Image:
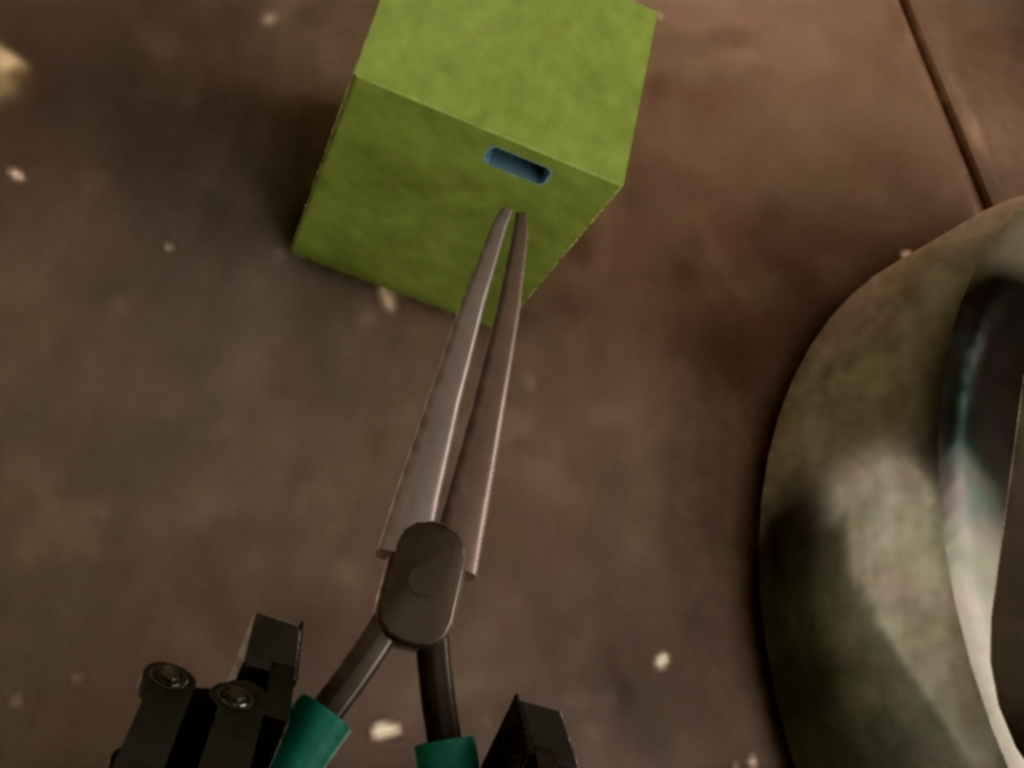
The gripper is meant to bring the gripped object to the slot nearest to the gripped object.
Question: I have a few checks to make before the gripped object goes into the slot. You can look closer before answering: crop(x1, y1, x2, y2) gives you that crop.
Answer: crop(390, 80, 650, 340)
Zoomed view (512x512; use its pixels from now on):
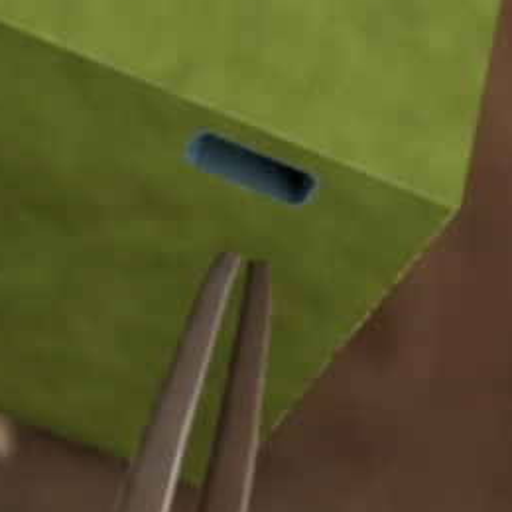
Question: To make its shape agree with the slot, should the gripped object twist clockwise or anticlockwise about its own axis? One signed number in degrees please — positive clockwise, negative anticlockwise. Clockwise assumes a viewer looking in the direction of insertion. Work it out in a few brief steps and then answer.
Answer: Across its leading end, its midline runs from [217, 251] to [270, 267]
Matched to the slot, that would run from [218, 249] to [269, 269]
So it's rolled about 7° anticlockwise
Answer: 7
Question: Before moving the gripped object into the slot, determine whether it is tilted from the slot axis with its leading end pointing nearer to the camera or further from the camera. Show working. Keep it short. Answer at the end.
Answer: If it were straight, the gripped object would be seen about 55° from end-on
It's seen about 56° from end-on
Its rear end leans 56 - 55 = 1° further from the camera, so its leading end points nearer to the camera
Answer: nearer
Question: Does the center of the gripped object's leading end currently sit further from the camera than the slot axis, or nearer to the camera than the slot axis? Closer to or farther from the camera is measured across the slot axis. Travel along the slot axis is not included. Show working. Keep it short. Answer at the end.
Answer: Leading end at [244, 259], slot at [251, 169]
Gap along the axis ≈ 6.3 mm
Pushed straight in, it lands at [255, 214]
Its miss has a component of 42.7 px further from the camera
Scale that way ≈ 5.46 px/mm
Offset = 42.7 / 5.46 = 7.8 mm
Answer: further
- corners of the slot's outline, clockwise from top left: [201, 129], [319, 178], [298, 207], [182, 160]
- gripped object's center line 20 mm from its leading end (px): [207, 411]
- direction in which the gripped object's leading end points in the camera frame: [0.20, -0.89, 0.42]
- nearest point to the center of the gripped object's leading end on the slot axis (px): [239, 215]
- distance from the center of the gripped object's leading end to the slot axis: 8.0 mm
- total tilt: 2 degrees
